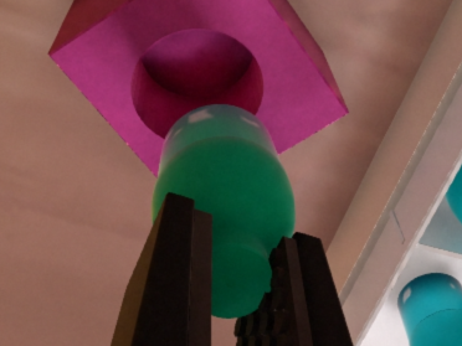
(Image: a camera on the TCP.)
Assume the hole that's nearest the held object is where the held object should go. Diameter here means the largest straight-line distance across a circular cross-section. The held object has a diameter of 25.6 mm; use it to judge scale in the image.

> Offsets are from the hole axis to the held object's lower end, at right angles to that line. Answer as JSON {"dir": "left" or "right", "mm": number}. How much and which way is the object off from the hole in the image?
{"dir": "right", "mm": 4.0}

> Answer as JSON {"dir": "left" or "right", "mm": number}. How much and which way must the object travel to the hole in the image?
{"dir": "left", "mm": 4.0}

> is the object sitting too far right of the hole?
yes

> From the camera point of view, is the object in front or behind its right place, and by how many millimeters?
Behind, 3.9 mm

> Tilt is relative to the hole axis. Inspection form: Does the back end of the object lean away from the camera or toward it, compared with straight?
The back end leans 6° toward the camera.

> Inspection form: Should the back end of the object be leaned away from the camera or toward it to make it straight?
The back end should be leaned 6° away from the camera.

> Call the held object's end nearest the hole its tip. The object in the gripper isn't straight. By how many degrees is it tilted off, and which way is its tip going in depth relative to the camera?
6°, tip away from the camera
